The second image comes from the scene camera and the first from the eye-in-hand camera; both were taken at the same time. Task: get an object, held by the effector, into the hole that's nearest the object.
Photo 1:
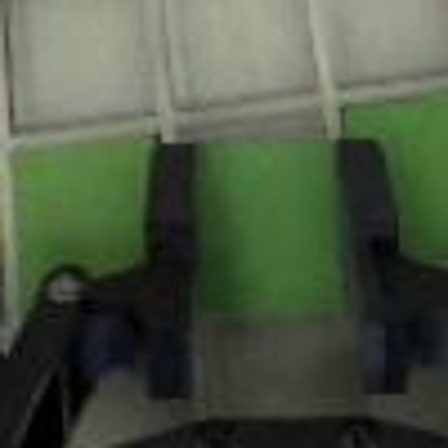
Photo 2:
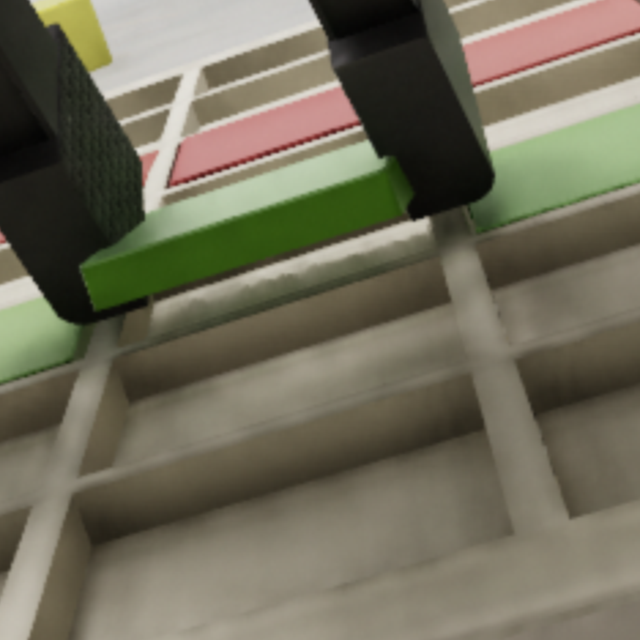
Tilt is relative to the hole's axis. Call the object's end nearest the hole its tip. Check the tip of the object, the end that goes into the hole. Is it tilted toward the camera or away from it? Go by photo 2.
Toward the camera

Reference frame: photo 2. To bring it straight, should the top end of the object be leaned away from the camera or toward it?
Lean it 5.6 degrees toward the camera.

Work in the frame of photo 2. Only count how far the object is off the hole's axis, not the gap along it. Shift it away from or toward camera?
Away
